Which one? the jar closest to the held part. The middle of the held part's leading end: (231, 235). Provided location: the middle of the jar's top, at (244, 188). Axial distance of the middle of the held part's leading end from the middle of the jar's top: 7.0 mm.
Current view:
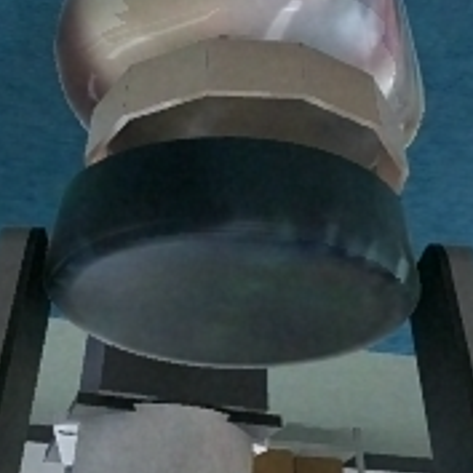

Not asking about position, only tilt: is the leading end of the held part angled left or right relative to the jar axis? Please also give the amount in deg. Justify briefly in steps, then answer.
Leading end at (231, 235)
10 mm back along its center line: (230, 288)
If it were straight, that would be at (230, 288)
The difference has a component of 0.3 px left
At about 5.58 px/mm, that's 0.3 / 5.58 = 0.1 mm
Its rear end leans asin(0.1 / 10) = 1° that way, so its leading end points right
Final answer: 1 degree right
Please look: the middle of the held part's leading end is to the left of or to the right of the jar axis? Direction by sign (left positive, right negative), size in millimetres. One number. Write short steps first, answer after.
Leading end at (231, 235), jar at (244, 188)
Gap along the axis ≈ 7.0 mm
Pushed straight on, it lands at (231, 201)
Its miss has a component of 13.2 px left
Scale that way ≈ 5.15 px/mm
Offset = 13.2 / 5.15 = 2.6 mm
Final answer: 2.6
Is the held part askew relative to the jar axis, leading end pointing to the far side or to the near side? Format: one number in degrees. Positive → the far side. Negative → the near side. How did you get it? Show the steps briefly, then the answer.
If it were straight, the held part would be seen about 63° from end-on
It's seen about 64° from end-on
Its rear end leans 64 - 63 = 1° to the far side, so its leading end points to the near side
Final answer: -1
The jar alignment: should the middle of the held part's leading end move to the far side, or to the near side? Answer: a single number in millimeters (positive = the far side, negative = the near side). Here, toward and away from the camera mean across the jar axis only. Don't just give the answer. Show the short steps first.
Leading end at (231, 235), jar at (244, 188)
Gap along the axis ≈ 7.0 mm
Pushed straight on, it lands at (231, 201)
Its miss has a component of 13.9 px to the far side
Scale that way ≈ 2.65 px/mm
Offset = 13.9 / 2.65 = 5.2 mm
Final answer: -5.2
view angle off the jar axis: 60 degrees
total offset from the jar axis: 5.8 mm
